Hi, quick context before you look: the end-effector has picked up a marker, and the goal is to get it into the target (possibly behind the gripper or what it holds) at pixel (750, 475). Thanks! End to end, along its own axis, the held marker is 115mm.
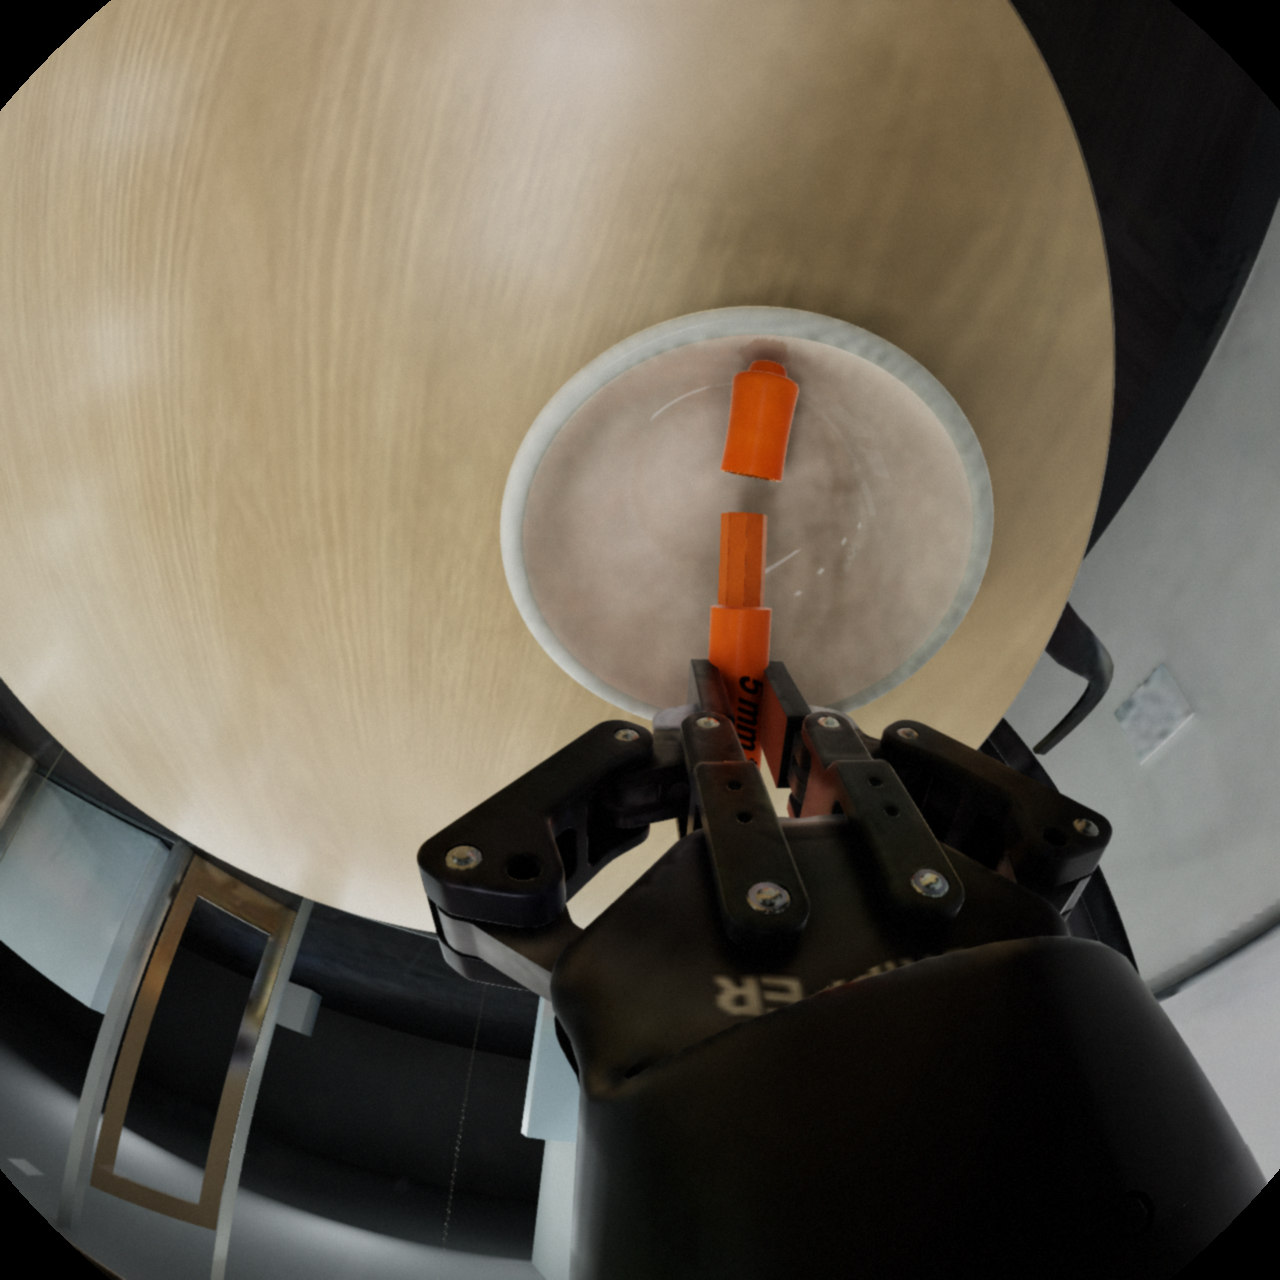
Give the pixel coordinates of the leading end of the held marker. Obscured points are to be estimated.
[744, 514]

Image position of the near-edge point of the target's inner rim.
[751, 474]

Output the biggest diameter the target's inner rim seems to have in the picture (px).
53 px

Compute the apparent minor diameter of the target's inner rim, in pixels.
2 px

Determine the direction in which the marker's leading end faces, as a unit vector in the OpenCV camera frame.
[0.03, -0.99, -0.14]

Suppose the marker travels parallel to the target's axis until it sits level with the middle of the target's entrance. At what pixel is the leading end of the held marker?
[750, 476]

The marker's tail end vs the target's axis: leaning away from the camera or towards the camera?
towards

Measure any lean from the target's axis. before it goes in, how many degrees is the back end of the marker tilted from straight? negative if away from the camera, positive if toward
+7°

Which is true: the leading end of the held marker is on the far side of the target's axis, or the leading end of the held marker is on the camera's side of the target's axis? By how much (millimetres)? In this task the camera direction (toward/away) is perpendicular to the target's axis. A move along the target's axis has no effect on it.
Unclear from this view: probably between 3.0 mm to the camera's side and 25.0 mm to the far side. A closer look or another angle would help.
